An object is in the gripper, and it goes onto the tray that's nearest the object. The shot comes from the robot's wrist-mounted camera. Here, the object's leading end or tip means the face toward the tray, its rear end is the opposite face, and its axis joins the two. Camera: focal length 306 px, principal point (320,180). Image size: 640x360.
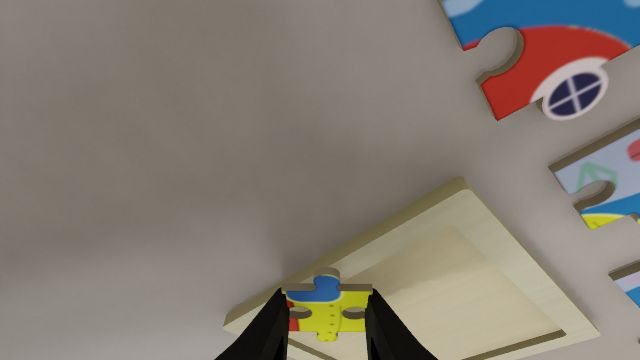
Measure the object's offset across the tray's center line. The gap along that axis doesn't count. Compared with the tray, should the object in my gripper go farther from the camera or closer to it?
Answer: It should go farther from the camera.
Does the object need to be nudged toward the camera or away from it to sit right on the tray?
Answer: Away from it
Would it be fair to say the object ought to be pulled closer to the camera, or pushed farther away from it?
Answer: pushed
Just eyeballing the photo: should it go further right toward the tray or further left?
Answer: It should go further right.
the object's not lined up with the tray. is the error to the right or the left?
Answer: to the left
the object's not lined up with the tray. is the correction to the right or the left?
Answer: to the right
